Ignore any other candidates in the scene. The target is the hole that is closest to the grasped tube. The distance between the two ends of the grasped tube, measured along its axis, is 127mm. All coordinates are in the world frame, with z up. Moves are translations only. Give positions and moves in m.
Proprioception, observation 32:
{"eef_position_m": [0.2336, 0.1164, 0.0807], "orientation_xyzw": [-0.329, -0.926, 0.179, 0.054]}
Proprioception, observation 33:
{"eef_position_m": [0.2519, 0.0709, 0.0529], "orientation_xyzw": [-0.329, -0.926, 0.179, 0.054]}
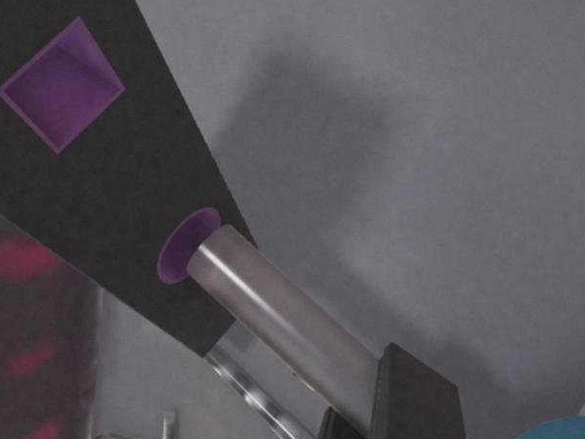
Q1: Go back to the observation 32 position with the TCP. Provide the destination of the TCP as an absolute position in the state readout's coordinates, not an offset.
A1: [0.2336, 0.1164, 0.0807]
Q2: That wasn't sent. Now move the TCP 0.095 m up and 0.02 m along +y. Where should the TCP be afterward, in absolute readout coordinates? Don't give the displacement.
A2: [0.2519, 0.0909, 0.1479]
